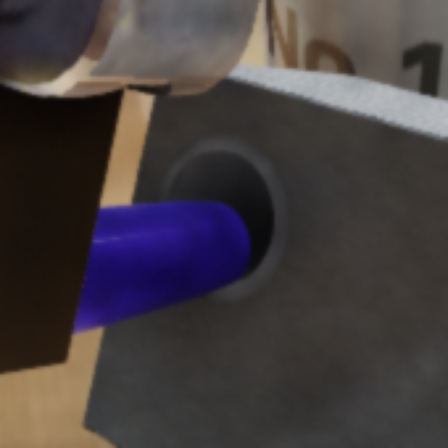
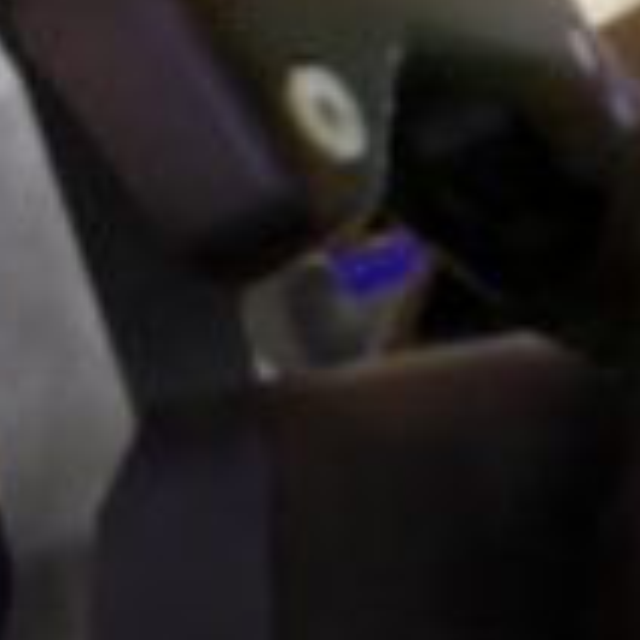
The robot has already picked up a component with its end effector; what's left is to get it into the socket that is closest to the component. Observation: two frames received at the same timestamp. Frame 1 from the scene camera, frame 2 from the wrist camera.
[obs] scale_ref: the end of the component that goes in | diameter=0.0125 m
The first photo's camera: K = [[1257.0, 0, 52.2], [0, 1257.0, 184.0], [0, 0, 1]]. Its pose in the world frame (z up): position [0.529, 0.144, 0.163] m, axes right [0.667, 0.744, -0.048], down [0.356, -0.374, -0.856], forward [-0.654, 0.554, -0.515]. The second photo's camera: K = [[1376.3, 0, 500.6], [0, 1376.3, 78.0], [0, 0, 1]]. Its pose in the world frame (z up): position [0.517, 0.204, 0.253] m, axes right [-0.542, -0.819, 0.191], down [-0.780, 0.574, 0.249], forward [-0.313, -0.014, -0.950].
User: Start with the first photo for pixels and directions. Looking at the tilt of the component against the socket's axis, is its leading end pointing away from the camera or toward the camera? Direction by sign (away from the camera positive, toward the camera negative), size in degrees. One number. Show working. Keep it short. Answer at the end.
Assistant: Leading end at (215, 244)
10 mm back along its center line: (155, 255)
If it were straight, that would be at (157, 248)
The difference has a component of 2.0 px away from the camera
At about 7.38 px/mm, that's 2.0 / 7.38 = 0.3 mm
Its back end leans asin(0.3 / 10) = 2° that way, so its leading end points toward the camera
So: -2
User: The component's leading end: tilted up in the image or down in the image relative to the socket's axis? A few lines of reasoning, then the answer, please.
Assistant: Leading end at (215, 244)
10 mm back along its center line: (155, 255)
If it were straight, that would be at (157, 248)
The difference has a component of 7.1 px down in the image
At about 9.61 px/mm, that's 7.1 / 9.61 = 0.7 mm
Its back end leans asin(0.7 / 10) = 4° that way, so its leading end points up in the image
So: Up
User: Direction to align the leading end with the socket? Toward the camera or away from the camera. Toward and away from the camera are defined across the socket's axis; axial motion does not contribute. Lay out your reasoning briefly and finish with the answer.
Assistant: The first photo: leading end at (215, 244), socket at (217, 217)
The second photo: leading end at (349, 263), socket at (330, 318)
Let g be the gap along the axis, d the offset away from the first photo's camera, and s the offset downward in the first photo
s ≈ 3.0 mm
In the first photo it looks 0.3 mm out along the axis: 0.6 g + 0.8 d - 0.01 s = 0.3
In the second photo it looks 5.1 mm out along the axis: 0.85 g + 0.41 d + 0.33 s = 5.1
Solving: g = 7.3 mm, d = -5.0 mm
So: Away
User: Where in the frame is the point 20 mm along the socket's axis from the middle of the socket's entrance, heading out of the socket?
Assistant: (101, 222)
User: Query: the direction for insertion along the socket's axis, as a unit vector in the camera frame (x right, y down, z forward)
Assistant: [0.70, -0.01, 0.71]
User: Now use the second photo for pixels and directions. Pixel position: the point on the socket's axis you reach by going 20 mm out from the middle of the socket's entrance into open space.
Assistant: (453, 260)
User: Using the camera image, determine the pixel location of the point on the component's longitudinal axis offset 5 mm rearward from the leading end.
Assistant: (380, 246)
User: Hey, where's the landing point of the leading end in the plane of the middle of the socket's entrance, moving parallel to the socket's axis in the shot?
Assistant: (306, 283)
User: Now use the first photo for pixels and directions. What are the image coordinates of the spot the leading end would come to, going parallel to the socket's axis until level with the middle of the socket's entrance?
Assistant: (253, 241)
